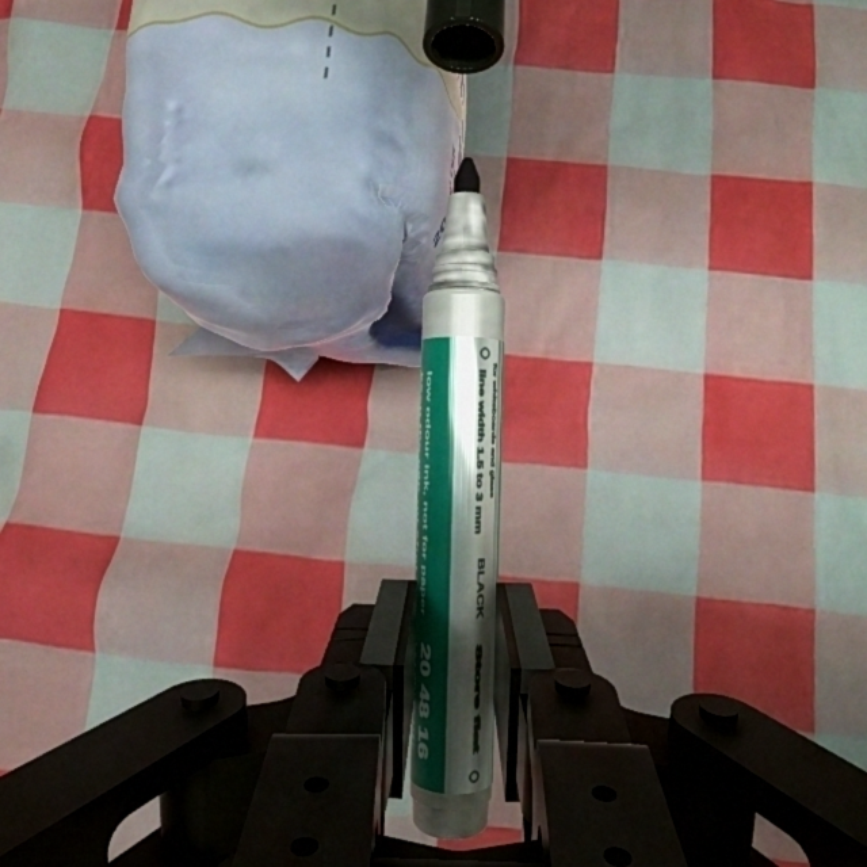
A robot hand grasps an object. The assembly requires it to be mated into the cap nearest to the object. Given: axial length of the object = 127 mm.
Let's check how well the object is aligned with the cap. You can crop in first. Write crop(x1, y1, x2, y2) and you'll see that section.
crop(190, 0, 620, 430)
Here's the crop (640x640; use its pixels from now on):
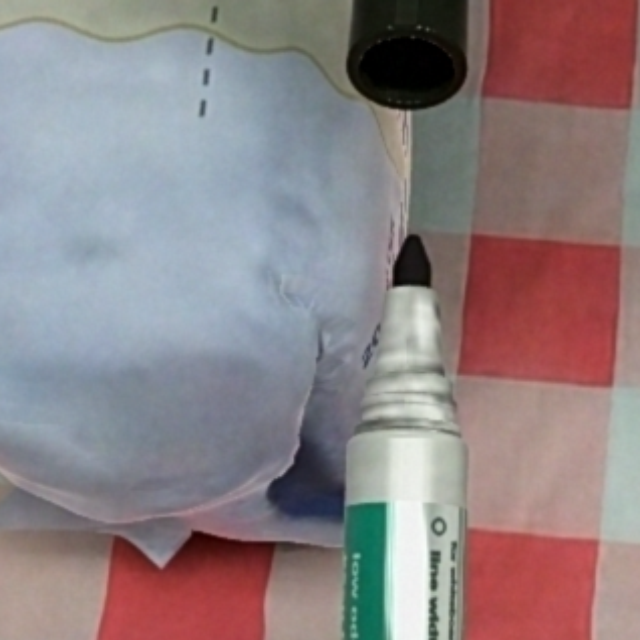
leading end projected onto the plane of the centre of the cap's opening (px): (421, 74)
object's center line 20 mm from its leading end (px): (409, 390)
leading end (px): (413, 235)
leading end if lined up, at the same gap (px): (397, 233)
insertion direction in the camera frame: [0.06, -0.97, 0.22]
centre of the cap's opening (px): (406, 71)
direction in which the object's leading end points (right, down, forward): [0.03, -1.00, 0.02]

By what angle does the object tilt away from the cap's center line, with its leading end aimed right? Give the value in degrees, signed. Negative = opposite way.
-2

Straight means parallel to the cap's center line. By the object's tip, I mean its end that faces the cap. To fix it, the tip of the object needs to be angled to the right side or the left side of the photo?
It needs to be angled to the right side.

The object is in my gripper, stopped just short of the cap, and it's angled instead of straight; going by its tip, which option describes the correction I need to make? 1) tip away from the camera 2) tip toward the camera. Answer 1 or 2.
1

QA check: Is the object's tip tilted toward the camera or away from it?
The tip is tilted 12° toward the camera.
